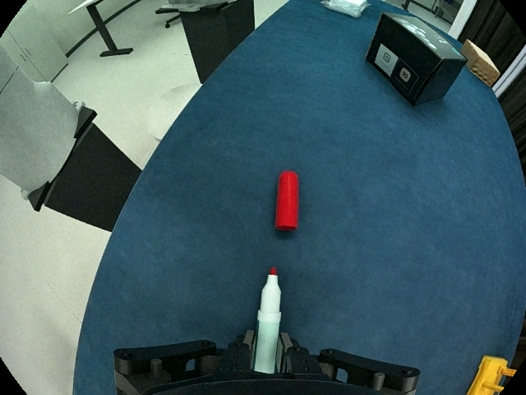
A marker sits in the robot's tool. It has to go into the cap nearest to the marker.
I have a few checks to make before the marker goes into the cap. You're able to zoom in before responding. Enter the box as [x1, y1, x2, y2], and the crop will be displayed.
[240, 200, 360, 320]
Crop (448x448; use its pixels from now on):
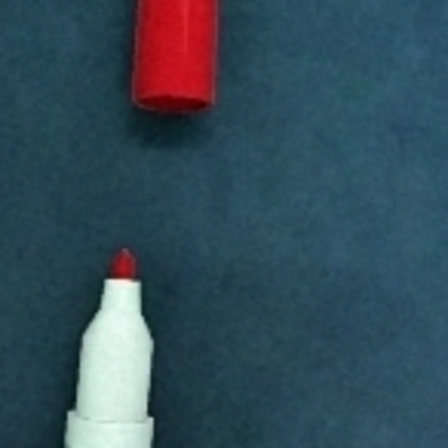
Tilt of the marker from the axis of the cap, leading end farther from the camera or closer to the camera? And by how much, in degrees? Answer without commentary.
farther, 2 degrees
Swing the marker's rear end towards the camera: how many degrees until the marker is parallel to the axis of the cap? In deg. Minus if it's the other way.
-2
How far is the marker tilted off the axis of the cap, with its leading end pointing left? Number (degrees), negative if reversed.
0
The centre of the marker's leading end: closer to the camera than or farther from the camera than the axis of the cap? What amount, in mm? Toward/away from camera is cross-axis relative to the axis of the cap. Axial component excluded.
Can't tell exactly from this view: somewhere between 8 mm closer and 6 mm farther. A closer look or another angle would help.
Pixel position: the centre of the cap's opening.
(172, 104)
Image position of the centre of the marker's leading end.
(125, 248)
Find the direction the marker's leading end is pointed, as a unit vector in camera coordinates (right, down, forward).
[0.09, -0.93, 0.37]
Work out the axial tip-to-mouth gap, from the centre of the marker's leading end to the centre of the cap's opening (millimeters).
30 mm
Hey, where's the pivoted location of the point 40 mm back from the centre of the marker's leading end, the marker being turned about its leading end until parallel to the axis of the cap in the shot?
(109, 440)
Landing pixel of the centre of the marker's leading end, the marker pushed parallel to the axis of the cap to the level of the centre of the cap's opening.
(135, 103)
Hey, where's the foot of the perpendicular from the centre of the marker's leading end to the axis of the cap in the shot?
(163, 251)
